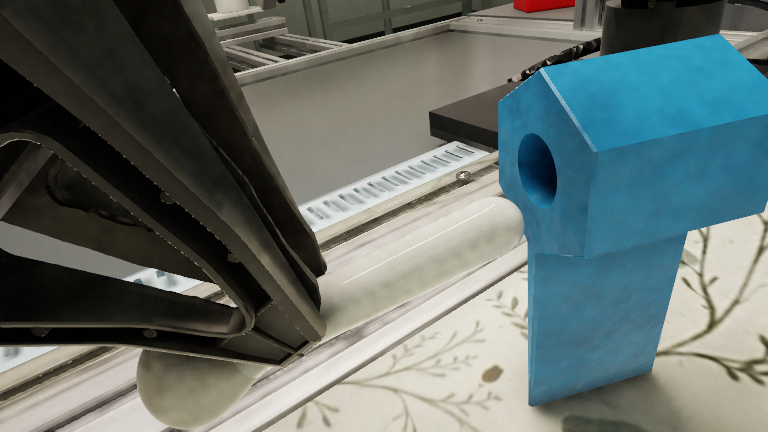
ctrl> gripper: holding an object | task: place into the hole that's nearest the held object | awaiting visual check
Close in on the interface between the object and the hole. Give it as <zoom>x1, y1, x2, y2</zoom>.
<zoom>280, 30, 610, 360</zoom>
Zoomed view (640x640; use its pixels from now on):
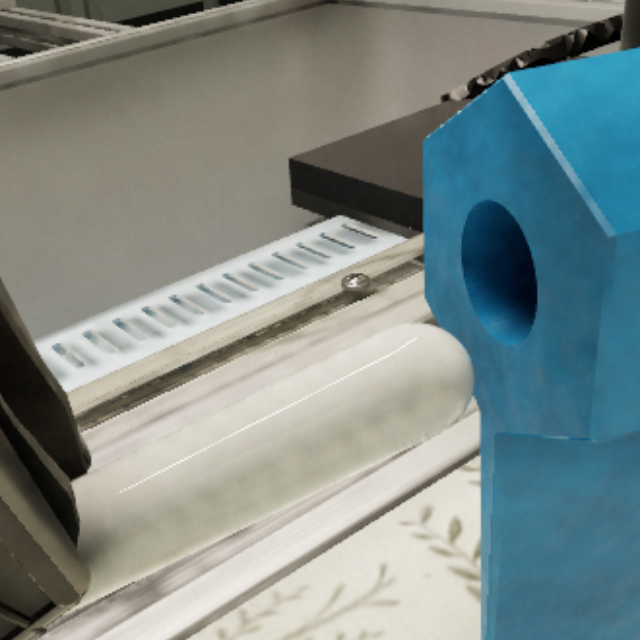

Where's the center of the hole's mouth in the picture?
[496, 273]

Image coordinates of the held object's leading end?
[467, 353]

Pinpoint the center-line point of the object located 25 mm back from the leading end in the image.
[271, 449]

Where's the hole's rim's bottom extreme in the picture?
[513, 345]

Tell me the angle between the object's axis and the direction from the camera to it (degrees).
84

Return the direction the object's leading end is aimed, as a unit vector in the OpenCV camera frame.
[0.88, -0.45, -0.17]

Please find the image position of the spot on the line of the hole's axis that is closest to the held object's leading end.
[445, 284]

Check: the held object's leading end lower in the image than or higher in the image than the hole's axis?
lower

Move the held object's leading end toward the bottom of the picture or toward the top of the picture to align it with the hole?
up

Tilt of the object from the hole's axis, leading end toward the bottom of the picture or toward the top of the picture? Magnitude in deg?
14 deg up

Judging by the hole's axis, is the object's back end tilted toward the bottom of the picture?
yes

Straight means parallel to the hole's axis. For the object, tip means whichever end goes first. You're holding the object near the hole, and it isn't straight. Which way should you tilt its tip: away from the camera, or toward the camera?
away

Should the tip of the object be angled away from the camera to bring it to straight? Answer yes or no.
yes

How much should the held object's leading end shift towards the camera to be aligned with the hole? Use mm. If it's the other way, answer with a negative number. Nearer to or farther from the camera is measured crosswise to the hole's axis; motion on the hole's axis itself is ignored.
-1.6

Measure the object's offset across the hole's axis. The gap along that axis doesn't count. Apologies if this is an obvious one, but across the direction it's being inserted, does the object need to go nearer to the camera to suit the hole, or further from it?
further
